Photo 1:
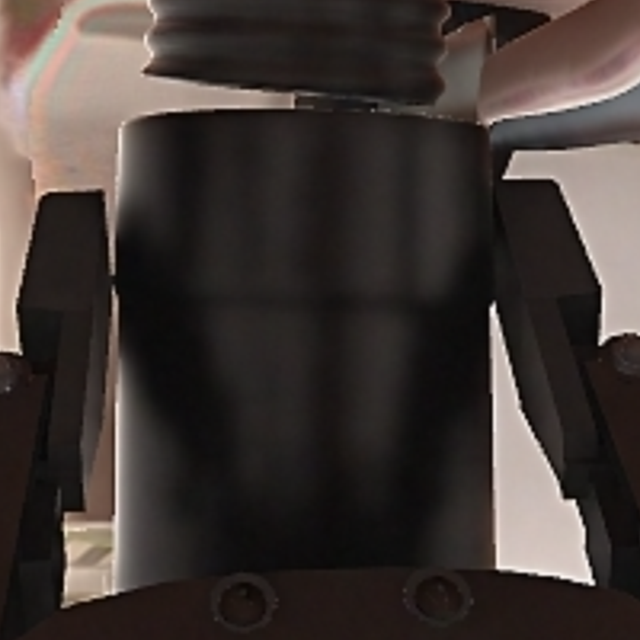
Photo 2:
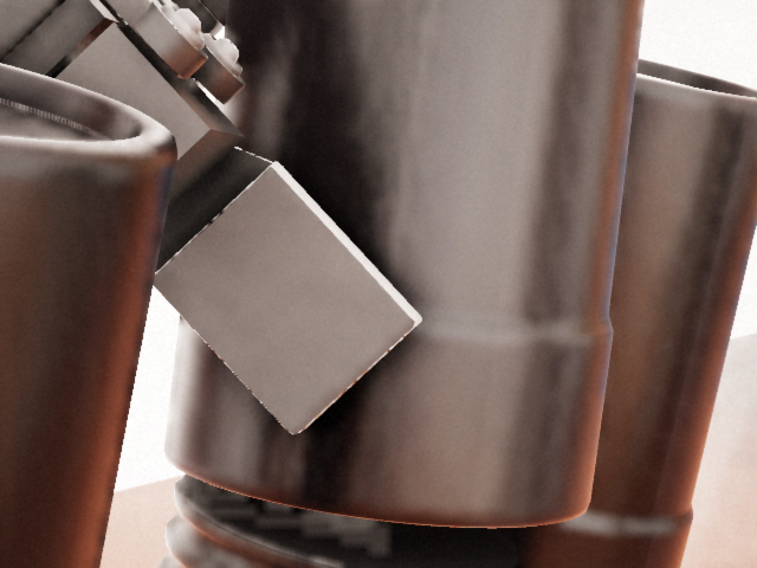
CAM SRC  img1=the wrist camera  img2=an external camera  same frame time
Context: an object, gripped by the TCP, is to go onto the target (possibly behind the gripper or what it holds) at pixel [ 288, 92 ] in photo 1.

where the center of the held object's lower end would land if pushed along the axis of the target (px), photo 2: [368, 515]
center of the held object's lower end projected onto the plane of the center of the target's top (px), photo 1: [305, 94]

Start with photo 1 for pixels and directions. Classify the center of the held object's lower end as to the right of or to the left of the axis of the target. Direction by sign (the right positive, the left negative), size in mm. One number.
2

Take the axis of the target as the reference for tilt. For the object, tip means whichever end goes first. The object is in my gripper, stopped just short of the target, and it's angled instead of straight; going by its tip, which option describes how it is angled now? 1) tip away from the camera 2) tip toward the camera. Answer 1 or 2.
1

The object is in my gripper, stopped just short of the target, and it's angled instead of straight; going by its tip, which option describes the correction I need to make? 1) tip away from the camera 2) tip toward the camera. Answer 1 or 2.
2

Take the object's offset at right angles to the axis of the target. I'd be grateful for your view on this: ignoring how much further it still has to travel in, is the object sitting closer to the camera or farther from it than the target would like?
farther

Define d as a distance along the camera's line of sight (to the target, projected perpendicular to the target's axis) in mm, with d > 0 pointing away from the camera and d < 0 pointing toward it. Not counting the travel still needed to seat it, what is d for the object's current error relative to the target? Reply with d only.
2
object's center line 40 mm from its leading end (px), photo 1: [303, 503]

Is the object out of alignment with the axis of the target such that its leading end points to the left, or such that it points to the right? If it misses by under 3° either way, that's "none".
left

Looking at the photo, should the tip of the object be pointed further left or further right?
It should be pointed further right.
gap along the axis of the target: 4 mm
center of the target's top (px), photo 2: [348, 515]
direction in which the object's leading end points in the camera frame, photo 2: [-0.12, 0.99, 0.09]
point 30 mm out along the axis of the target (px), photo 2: [414, 227]
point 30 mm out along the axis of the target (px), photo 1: [267, 364]
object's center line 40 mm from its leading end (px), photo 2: [426, 85]
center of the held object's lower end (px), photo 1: [302, 127]
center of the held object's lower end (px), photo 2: [376, 479]
